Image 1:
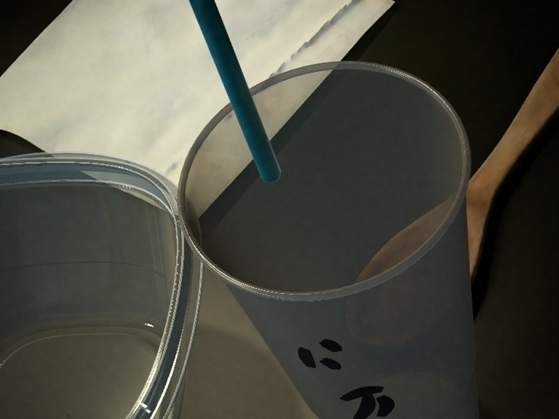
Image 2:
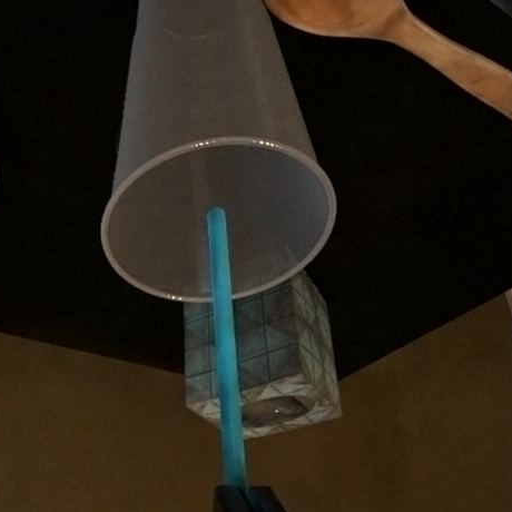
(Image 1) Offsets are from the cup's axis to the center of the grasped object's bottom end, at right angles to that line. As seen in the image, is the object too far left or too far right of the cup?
Too far left
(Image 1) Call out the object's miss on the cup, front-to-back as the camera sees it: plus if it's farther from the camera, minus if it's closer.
+4.5 mm
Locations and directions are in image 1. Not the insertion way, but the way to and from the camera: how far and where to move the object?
4.5 mm closer to the camera
